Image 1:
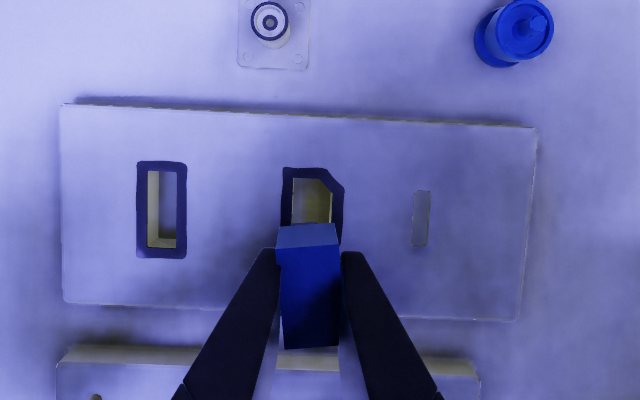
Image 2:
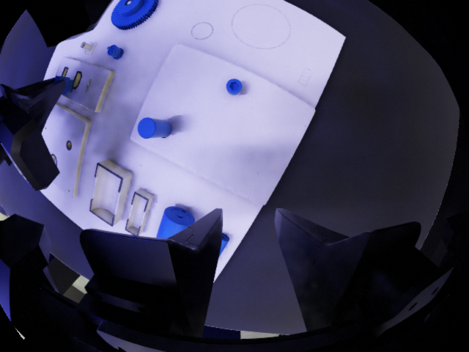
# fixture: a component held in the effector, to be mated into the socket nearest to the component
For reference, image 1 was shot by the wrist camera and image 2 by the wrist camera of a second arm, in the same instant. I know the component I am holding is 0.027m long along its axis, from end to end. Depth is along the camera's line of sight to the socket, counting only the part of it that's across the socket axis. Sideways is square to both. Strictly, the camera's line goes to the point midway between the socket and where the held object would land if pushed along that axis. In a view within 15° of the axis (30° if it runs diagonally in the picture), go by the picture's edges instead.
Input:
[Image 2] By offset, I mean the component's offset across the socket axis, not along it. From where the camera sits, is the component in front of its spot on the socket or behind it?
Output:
behind

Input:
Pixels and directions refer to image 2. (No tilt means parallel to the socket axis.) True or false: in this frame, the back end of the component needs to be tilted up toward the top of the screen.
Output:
True

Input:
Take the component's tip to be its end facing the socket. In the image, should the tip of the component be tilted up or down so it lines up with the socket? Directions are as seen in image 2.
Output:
down

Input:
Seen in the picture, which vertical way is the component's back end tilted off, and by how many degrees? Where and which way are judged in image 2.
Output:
Down, 4°

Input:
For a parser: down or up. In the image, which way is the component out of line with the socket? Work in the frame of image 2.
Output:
down
